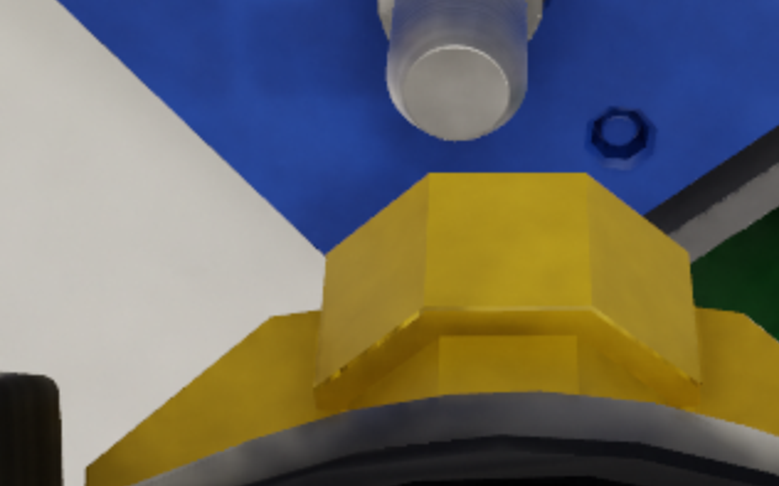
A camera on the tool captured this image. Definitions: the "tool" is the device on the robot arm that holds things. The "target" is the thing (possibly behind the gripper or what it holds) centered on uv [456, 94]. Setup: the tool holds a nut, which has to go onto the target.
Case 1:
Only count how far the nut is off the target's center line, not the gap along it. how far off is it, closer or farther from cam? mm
farther, 2.4 mm
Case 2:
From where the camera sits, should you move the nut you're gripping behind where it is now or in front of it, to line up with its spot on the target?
In front
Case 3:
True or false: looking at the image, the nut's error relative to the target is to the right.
True
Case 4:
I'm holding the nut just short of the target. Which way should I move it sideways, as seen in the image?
Left.
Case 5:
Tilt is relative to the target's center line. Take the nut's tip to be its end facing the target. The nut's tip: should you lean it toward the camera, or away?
away
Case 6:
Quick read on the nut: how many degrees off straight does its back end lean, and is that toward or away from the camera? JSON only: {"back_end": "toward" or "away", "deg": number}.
{"back_end": "away", "deg": 10}
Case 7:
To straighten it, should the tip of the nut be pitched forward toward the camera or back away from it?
The tip should be pitched back away from the camera.
